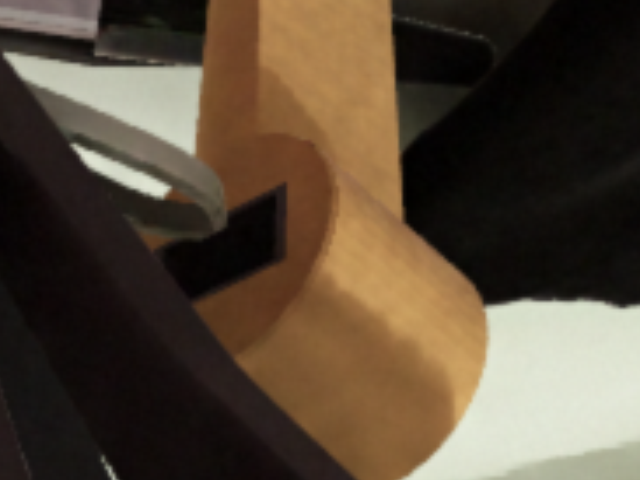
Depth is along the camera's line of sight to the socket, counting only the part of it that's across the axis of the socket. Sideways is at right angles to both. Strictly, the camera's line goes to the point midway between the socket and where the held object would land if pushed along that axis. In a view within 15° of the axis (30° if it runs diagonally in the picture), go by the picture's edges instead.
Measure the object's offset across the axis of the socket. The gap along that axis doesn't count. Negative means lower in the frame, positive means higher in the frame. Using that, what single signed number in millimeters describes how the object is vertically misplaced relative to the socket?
+2.2 mm

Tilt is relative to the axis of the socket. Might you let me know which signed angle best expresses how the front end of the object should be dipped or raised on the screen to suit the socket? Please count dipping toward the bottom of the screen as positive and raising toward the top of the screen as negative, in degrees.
+9°

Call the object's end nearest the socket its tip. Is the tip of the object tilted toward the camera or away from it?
away

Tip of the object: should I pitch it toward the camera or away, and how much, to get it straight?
Toward, 10°

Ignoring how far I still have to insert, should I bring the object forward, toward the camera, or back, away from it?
I should bring it back.
